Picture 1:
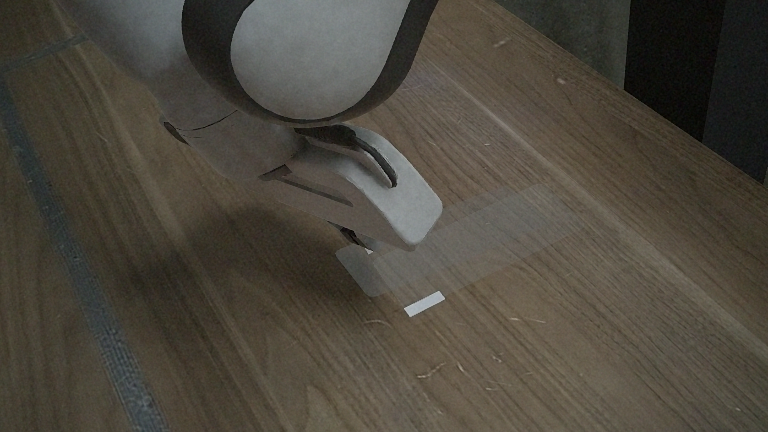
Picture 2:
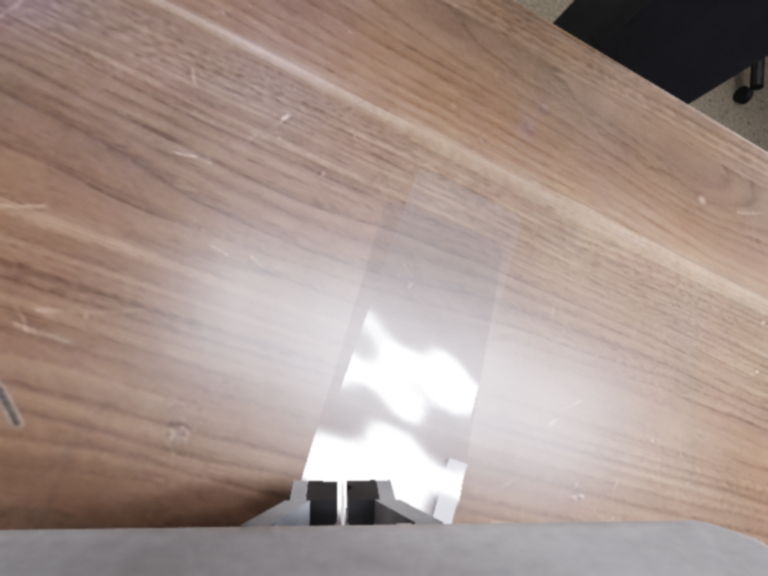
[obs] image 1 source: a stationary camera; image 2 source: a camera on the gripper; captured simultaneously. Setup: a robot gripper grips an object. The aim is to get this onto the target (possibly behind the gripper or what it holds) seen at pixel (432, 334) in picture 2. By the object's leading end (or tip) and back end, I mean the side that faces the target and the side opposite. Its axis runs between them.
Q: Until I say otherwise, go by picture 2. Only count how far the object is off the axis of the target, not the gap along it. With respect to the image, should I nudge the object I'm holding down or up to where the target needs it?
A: up
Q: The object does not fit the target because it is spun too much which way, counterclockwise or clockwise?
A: counterclockwise
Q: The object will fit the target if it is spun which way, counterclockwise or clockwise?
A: clockwise
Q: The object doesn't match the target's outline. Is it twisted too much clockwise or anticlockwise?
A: anticlockwise
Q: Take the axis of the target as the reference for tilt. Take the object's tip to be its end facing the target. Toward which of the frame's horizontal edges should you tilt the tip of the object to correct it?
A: Toward the top edge
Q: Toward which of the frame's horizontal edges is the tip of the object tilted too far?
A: Toward the bottom edge
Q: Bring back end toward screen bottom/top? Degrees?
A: Toward screen bottom, 8.0°
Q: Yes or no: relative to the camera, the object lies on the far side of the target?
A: No
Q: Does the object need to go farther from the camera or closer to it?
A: Farther from the camera, by 22 mm.
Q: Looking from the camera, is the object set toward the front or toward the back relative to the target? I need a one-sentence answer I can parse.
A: It is set toward the front.
